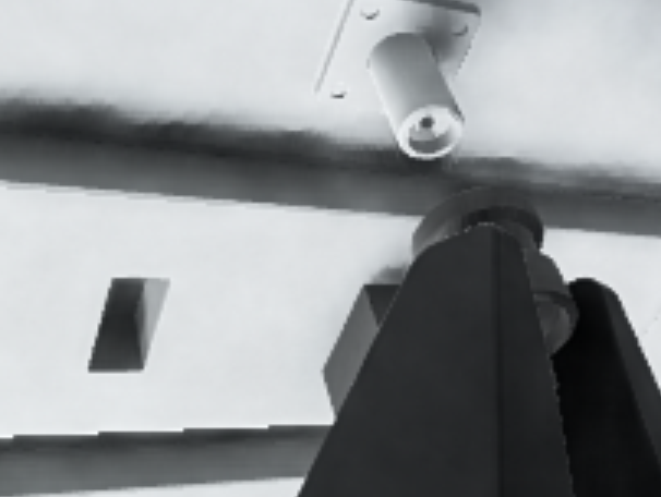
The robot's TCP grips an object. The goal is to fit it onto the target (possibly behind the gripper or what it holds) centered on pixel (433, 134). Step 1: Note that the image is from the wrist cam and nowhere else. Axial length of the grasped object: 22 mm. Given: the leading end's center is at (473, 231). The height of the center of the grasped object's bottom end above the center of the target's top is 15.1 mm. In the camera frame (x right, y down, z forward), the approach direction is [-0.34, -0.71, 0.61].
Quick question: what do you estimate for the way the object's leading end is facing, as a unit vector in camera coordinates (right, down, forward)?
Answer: [-0.33, -0.72, 0.61]
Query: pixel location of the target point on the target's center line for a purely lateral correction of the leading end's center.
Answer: (472, 221)
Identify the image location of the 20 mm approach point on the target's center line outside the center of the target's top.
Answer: (486, 253)
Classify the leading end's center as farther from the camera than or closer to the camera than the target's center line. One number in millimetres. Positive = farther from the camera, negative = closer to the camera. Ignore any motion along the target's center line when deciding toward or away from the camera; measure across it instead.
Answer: +1.7
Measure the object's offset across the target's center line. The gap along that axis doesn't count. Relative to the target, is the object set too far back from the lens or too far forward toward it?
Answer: Too far back from the lens, 1.7 mm.
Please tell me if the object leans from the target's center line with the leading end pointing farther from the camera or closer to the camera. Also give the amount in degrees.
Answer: 0°
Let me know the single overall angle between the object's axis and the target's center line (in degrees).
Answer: 1°
